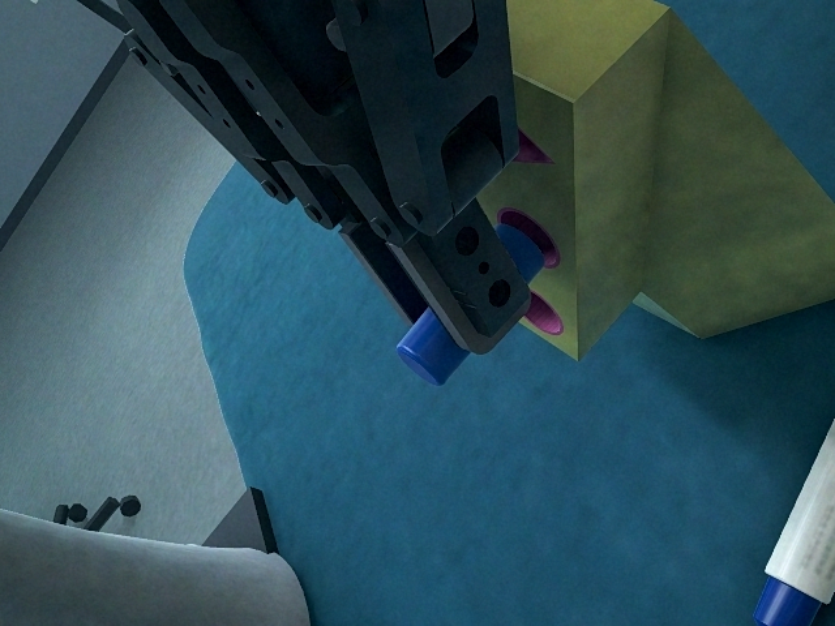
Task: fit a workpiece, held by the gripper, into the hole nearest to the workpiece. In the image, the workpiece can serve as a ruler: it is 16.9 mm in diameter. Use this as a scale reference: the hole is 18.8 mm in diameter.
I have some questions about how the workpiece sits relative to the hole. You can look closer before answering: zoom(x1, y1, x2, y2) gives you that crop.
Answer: zoom(340, 140, 590, 390)
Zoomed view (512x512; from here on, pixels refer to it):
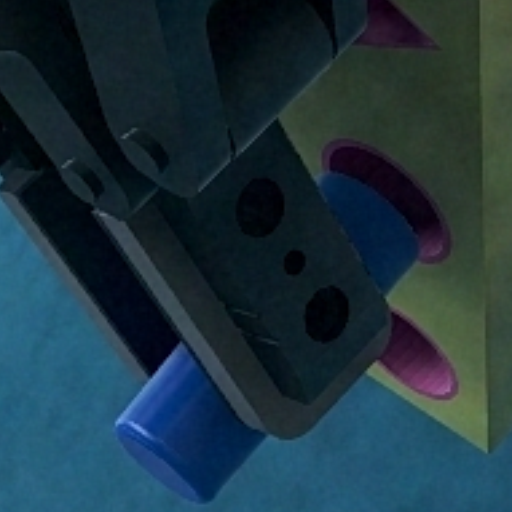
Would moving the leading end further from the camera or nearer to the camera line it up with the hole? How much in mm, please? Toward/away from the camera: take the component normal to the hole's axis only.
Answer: 0.2 mm further
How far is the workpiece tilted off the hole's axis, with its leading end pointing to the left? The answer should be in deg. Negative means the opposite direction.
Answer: +4.0
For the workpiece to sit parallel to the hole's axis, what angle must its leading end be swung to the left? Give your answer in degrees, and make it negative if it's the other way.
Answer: -4.0
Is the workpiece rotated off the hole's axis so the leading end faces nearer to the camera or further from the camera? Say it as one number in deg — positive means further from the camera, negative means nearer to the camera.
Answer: -2.8
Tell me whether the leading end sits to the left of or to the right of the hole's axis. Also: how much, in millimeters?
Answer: 0.4 mm left
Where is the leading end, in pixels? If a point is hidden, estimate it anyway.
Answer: [367, 217]
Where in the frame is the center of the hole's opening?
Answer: [385, 202]
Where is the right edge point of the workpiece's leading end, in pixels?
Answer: [418, 259]
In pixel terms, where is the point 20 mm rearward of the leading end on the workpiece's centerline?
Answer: [272, 331]
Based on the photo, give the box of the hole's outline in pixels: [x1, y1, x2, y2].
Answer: [329, 146, 443, 256]
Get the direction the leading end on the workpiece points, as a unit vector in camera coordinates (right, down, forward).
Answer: [0.63, -0.74, 0.24]
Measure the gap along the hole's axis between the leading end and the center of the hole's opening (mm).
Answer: 3.3
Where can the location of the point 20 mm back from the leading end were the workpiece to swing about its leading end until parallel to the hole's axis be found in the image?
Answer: [265, 322]
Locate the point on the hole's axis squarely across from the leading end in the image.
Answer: [369, 219]
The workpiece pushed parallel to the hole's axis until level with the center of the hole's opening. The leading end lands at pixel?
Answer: [383, 200]
